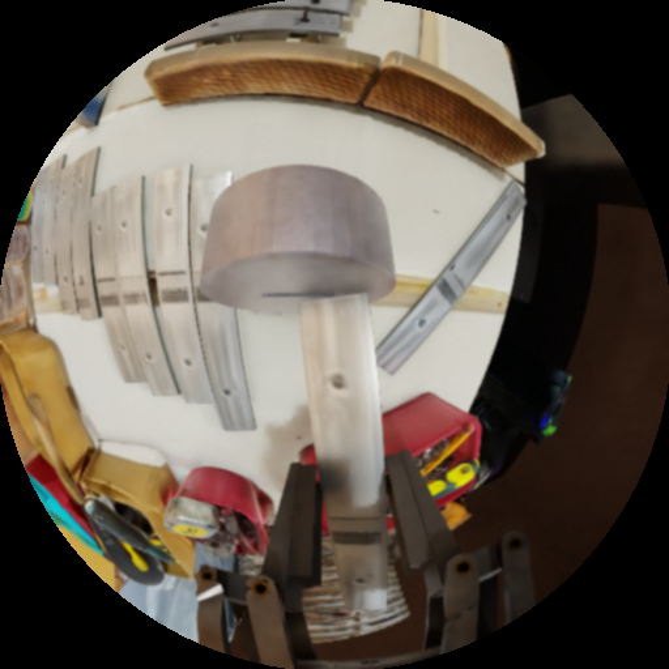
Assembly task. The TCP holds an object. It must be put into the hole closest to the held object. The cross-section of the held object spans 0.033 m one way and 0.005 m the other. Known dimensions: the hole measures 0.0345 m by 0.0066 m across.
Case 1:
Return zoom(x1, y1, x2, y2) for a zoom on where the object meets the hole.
zoom(180, 210, 520, 550)
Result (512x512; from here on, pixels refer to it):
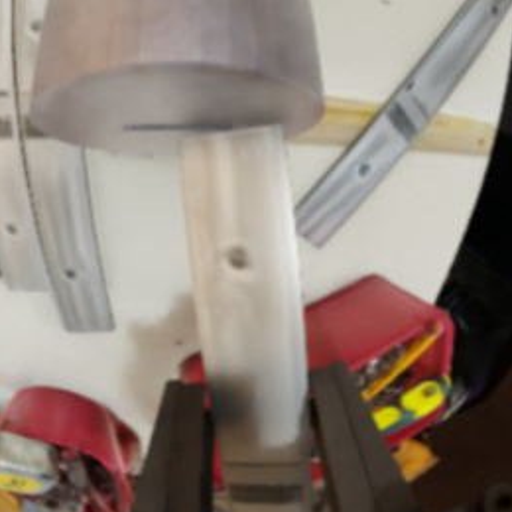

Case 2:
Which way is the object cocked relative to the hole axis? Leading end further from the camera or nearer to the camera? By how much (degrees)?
nearer, 1°

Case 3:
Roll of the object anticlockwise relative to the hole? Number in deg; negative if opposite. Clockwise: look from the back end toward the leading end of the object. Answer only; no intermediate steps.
22

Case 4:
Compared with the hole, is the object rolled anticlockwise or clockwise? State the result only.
anticlockwise

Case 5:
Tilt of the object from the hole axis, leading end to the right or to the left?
left

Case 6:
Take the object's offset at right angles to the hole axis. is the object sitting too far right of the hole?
yes

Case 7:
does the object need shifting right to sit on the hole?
no

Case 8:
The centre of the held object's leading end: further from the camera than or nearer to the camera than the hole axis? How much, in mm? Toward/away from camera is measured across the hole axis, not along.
Hard to tell from this view: somewhere between 4 mm nearer and 6 mm further. A closer look or another angle would help.

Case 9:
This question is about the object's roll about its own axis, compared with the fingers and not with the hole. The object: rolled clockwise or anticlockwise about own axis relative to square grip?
anticlockwise
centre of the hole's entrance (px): x=177, y=127
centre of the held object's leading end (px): x=229, y=133
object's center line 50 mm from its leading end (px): x=247, y=296
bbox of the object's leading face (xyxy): [175, 123, 283, 142]
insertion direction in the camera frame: [-0.04, -0.99, 0.10]
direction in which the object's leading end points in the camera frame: [-0.11, -0.99, 0.07]
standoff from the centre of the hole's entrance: 3 mm
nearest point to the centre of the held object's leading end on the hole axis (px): x=177, y=136
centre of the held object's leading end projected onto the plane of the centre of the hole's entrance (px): x=229, y=124
